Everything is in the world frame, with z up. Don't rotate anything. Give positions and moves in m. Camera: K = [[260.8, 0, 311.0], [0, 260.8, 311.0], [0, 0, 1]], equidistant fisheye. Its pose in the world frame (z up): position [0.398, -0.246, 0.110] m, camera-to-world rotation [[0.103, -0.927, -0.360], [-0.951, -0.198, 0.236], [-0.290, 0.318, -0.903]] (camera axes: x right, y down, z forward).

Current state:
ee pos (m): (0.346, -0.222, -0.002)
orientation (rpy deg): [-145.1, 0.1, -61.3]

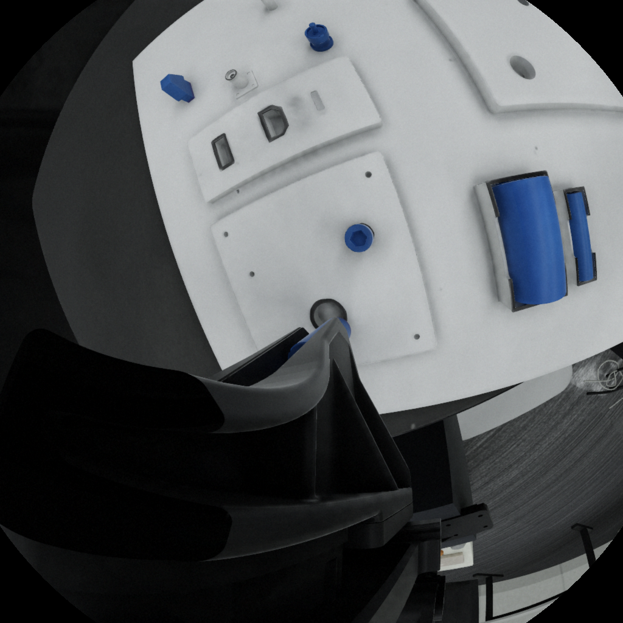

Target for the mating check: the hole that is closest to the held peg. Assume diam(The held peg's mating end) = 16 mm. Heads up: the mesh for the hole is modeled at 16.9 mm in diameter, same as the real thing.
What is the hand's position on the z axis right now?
-0.002
